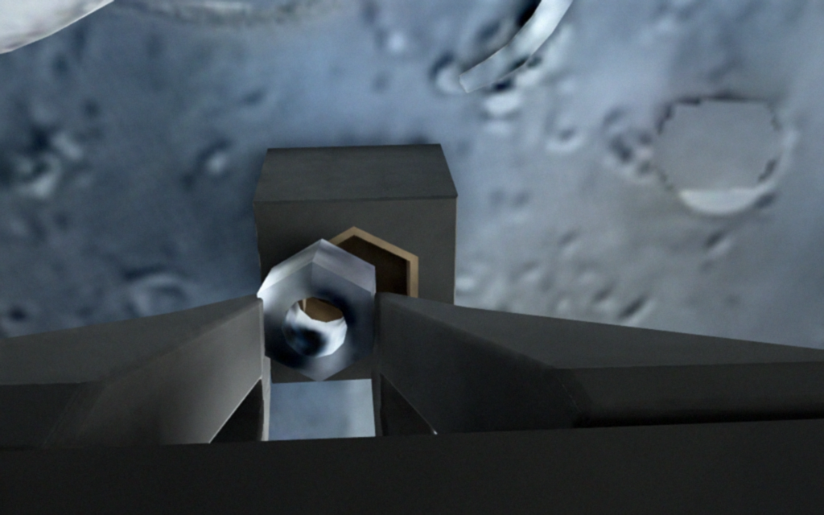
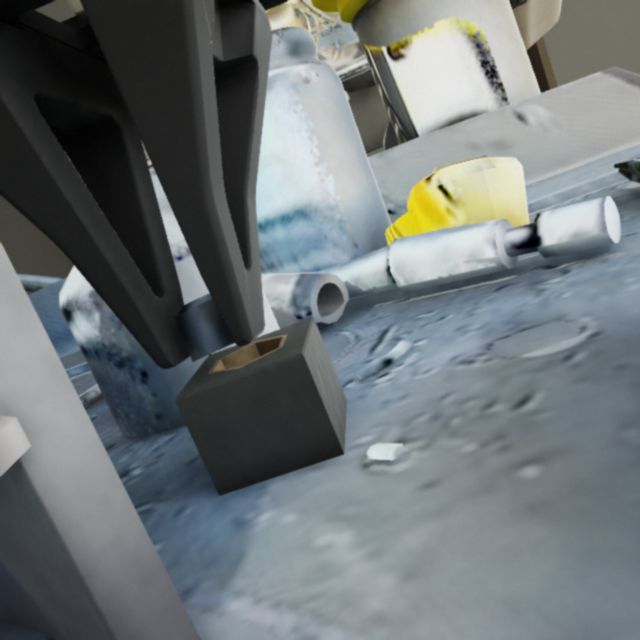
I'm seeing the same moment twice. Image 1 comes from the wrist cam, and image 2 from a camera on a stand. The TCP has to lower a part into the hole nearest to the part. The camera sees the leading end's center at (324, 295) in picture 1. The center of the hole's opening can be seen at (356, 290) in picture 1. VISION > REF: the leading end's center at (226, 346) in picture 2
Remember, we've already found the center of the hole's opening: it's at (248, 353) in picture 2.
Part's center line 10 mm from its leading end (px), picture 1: (316, 320)
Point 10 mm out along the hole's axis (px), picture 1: (357, 326)
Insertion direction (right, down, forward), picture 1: [-0.08, -0.45, 0.89]
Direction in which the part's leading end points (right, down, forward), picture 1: [0.00, -0.29, 0.96]
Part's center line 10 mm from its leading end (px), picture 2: (208, 307)
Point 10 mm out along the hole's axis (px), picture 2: (231, 314)
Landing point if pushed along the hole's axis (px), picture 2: (231, 358)
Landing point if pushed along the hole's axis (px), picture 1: (325, 284)
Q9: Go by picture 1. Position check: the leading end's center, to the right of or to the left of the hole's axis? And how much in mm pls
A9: Left, 4.6 mm
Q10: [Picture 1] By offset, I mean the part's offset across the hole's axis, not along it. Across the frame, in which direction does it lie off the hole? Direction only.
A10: left
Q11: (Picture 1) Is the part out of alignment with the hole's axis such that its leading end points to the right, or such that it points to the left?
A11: Right
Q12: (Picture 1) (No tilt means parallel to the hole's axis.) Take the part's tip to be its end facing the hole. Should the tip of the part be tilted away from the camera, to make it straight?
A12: No
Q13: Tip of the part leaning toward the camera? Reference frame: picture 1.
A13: No
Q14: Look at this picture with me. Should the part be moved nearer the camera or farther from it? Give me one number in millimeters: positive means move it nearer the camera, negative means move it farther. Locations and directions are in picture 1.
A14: -0.9 mm
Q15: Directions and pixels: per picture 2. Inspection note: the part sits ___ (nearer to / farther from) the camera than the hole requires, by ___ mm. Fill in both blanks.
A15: Farther from, 2.4 mm
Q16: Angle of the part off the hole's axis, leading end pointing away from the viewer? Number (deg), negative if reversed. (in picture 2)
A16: -11
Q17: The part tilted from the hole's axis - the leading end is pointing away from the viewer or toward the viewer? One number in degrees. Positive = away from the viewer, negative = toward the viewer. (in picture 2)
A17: -11
